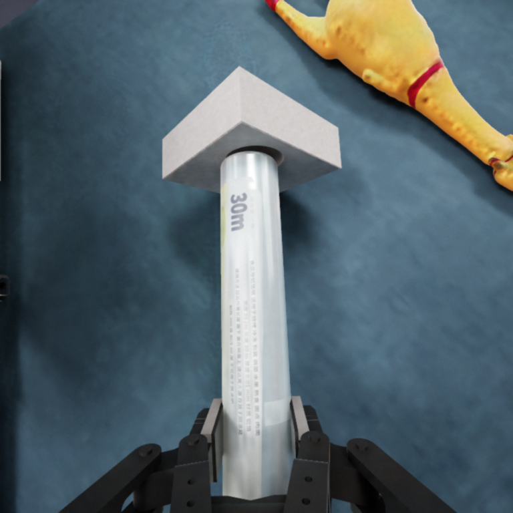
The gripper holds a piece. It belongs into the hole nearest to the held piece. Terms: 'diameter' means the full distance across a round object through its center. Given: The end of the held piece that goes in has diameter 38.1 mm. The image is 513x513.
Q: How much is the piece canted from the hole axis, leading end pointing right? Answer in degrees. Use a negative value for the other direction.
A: 0

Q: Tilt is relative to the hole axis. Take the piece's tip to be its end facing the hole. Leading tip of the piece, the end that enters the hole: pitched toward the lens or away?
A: Away

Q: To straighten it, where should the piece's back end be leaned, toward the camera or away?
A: It should be leaned away from the camera.

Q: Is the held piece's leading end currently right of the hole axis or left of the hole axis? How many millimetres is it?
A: left, 3.6 mm

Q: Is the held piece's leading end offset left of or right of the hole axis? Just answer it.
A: left
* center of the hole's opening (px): (254, 160)
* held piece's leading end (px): (249, 165)
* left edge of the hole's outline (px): (224, 161)
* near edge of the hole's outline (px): (253, 145)
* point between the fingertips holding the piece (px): (257, 419)
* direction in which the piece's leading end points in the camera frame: [-0.04, -0.97, 0.23]
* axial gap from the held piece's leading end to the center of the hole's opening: 1.7 mm
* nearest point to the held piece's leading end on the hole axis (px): (254, 162)
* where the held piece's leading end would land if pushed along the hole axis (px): (248, 163)
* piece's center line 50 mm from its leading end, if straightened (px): (251, 238)
